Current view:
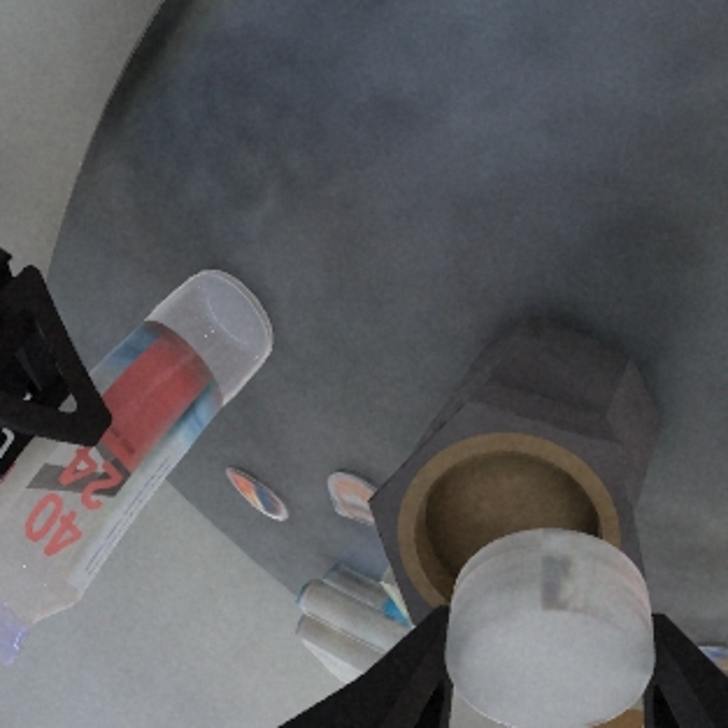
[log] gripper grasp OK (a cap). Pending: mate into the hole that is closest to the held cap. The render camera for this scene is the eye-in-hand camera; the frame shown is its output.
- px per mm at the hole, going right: 4.2
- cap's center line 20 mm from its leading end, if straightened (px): [549, 660]
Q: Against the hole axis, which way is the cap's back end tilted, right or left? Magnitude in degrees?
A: right, 1°
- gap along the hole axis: 18 mm
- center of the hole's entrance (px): [507, 543]
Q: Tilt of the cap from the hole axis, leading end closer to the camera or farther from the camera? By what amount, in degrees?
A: closer, 11°
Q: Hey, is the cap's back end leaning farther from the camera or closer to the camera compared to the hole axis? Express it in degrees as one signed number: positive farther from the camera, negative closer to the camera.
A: 11
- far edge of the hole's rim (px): [500, 623]
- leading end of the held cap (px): [550, 606]
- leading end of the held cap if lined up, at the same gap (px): [500, 577]
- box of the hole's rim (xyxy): [414, 451, 602, 624]
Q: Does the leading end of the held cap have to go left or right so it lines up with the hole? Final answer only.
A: left
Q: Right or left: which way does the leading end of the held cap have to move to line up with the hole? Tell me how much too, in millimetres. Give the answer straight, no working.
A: left, 11 mm
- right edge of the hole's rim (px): [601, 553]
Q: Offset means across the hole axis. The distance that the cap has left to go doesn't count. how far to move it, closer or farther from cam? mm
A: closer, 6 mm
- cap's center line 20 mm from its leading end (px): [549, 675]
